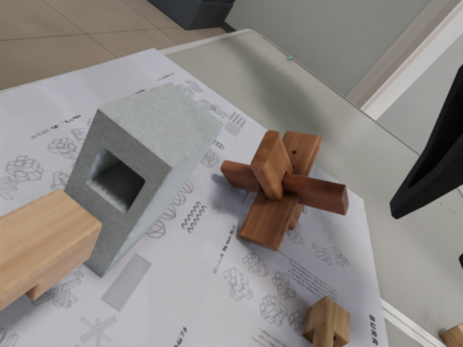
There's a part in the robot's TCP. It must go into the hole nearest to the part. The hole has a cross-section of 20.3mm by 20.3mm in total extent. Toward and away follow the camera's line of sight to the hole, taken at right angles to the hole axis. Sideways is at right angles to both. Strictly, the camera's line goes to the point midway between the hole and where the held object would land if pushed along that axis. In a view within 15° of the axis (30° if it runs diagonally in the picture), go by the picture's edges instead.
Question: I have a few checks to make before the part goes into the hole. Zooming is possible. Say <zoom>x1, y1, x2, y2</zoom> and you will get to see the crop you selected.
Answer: <zoom>10, 110, 230, 330</zoom>
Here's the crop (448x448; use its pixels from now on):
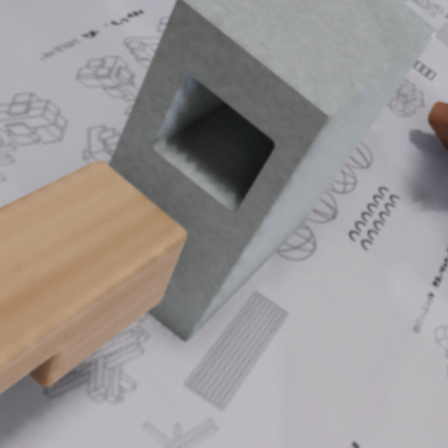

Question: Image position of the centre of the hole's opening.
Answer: [211, 145]

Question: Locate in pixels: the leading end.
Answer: [133, 230]

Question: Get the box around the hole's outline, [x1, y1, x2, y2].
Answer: [151, 71, 277, 214]

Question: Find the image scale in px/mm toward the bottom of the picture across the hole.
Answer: 5.6

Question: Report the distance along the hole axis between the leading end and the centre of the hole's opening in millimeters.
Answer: 21 mm

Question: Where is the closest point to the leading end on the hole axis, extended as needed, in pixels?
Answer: [126, 202]

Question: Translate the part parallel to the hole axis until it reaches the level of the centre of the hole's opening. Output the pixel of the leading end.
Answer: [216, 170]

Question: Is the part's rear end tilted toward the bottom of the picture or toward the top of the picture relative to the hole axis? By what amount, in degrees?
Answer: up, 4°

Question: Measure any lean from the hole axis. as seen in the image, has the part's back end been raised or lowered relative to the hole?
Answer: it's been raised.

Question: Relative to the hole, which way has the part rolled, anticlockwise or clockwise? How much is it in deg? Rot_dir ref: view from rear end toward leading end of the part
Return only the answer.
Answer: anticlockwise, 4°

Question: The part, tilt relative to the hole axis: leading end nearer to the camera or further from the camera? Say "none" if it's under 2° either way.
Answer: nearer

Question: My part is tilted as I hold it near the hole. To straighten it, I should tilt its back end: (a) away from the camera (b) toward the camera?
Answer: b

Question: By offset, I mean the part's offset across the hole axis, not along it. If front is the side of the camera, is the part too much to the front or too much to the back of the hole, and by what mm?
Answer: Too much to the back, 3 mm.

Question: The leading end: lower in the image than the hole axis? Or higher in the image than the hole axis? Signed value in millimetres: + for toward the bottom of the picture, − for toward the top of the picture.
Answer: 4

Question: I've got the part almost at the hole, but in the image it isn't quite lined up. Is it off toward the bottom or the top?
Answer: bottom

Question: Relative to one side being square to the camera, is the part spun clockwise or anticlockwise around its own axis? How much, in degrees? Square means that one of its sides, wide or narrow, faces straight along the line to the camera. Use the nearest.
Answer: anticlockwise, 25°
